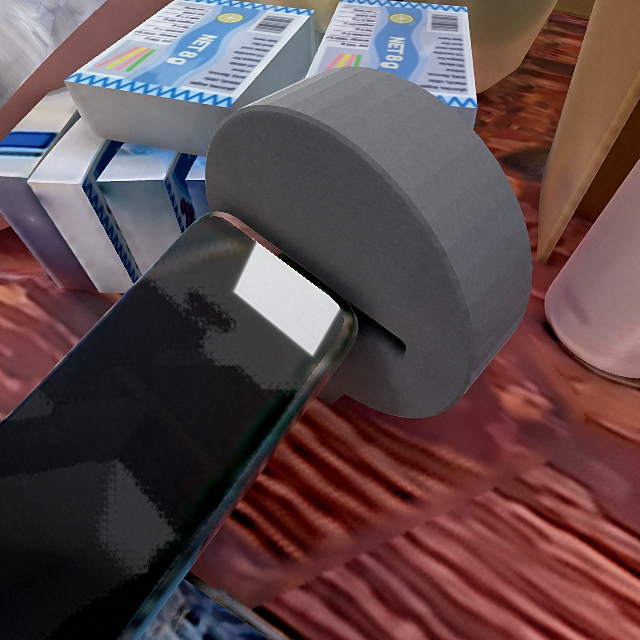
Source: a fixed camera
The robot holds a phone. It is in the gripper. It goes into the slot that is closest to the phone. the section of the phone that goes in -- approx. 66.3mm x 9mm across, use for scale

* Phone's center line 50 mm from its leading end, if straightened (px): x=138, y=361
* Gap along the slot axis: 1.6 mm
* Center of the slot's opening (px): x=314, y=287
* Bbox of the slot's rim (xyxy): [239, 221, 407, 364]
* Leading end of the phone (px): x=287, y=256
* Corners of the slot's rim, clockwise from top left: x=239, y=221, x=407, y=344, x=400, y=364, x=243, y=244
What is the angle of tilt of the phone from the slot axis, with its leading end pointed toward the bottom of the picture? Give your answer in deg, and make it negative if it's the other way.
-13
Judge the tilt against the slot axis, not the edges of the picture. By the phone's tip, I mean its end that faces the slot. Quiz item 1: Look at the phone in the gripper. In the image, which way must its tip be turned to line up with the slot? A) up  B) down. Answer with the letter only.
B
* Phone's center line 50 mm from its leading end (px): x=176, y=388
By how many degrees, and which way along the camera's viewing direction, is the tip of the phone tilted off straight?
21° toward the camera
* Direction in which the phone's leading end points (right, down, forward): [0.64, -0.77, 0.06]
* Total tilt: 25 degrees
